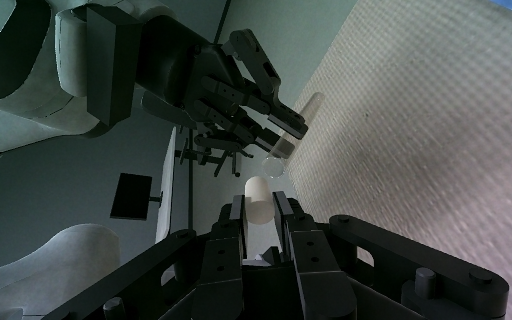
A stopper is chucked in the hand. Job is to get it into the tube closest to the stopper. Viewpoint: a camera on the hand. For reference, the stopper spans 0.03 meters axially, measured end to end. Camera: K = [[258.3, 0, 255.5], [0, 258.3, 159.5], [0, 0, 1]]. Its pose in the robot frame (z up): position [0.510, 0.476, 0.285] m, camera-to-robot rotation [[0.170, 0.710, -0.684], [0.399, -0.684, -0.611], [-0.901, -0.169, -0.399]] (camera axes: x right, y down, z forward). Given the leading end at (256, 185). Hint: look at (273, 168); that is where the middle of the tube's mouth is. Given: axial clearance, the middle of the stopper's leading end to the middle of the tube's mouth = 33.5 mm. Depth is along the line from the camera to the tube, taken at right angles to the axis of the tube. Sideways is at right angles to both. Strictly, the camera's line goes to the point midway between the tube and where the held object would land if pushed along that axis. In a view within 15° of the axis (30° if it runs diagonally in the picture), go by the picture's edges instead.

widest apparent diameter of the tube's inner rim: 22 px
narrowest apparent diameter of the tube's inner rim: 17 px
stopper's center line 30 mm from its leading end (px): (259, 213)
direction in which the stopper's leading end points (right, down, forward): [-0.06, -0.47, 0.88]
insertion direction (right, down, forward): [0.38, -0.48, 0.79]
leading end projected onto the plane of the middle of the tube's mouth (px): (272, 162)
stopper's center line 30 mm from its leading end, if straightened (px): (238, 212)

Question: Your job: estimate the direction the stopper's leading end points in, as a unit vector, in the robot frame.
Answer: [-0.95, -0.23, -0.22]

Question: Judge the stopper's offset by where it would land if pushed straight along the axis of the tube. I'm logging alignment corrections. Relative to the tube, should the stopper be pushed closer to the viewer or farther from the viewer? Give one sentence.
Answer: It should be pushed farther from the viewer.

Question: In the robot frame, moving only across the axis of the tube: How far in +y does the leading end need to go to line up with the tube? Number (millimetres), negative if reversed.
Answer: -5.0

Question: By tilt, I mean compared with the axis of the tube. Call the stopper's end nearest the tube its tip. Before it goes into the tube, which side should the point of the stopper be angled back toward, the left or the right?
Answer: It should be angled back toward the right.

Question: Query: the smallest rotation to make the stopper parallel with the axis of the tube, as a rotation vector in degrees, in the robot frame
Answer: [8, -22, -11]

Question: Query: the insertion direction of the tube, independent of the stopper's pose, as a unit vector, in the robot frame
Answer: [-0.82, 0.00, -0.58]

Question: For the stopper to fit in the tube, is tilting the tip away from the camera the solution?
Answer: No
